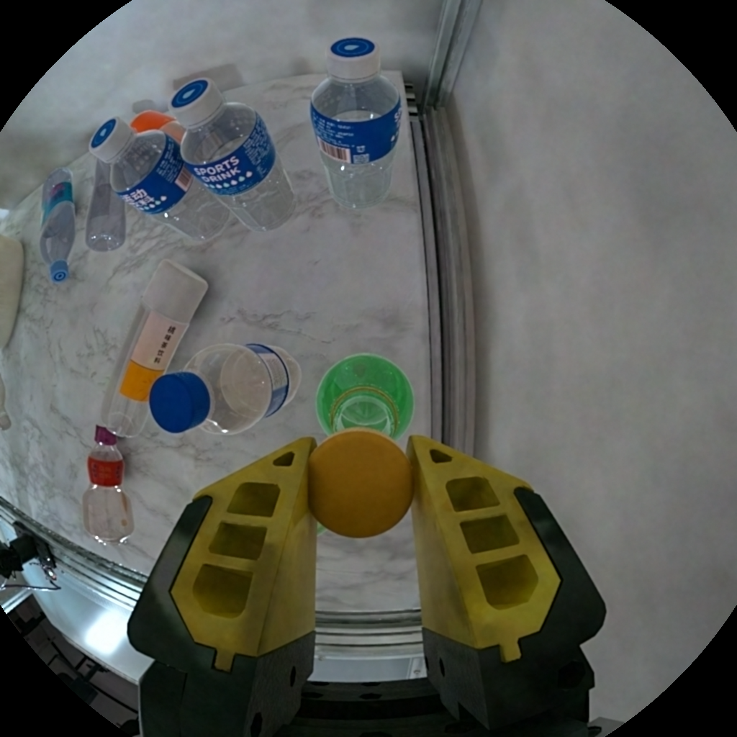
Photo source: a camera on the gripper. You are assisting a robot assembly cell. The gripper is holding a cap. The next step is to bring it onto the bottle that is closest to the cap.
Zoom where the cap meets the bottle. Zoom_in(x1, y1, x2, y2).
zoom_in(270, 360, 500, 590)
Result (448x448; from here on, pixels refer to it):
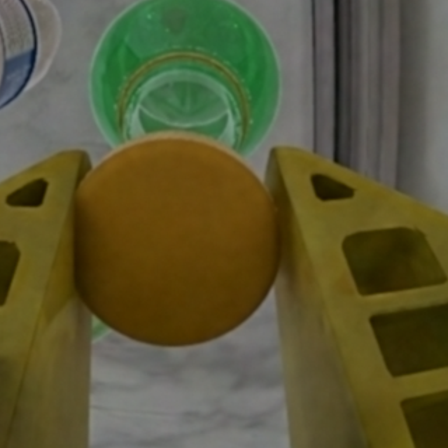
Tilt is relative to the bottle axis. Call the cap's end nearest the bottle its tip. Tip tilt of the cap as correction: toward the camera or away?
As correction, the tip should be tilted 11° toward the camera.
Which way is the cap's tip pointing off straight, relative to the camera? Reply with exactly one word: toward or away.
away
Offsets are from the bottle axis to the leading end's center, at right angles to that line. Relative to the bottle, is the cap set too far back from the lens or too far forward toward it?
Too far back from the lens, 5.9 mm.
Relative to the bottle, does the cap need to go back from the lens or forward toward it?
Forward toward the lens, 5.9 mm.
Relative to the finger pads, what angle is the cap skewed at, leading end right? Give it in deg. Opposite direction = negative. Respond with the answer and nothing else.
1
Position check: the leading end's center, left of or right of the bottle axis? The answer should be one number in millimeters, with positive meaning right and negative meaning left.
-0.4
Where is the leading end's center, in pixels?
(173, 228)
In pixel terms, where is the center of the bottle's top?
(182, 131)
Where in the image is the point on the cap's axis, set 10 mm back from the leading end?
(172, 244)
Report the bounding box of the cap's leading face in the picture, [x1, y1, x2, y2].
[75, 130, 272, 319]
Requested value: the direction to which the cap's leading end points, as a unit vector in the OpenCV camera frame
[-0.01, 0.14, 0.99]
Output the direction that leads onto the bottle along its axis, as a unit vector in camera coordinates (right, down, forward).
[0.00, -0.05, 1.00]
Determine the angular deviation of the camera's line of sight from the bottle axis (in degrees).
14°
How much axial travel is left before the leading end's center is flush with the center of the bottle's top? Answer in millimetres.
Hard to tell from nearly end-on: roughly 26 to 39 mm. A look from the side would settle it.
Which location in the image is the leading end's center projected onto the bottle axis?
(178, 193)
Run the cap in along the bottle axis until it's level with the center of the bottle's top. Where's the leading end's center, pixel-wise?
(178, 158)
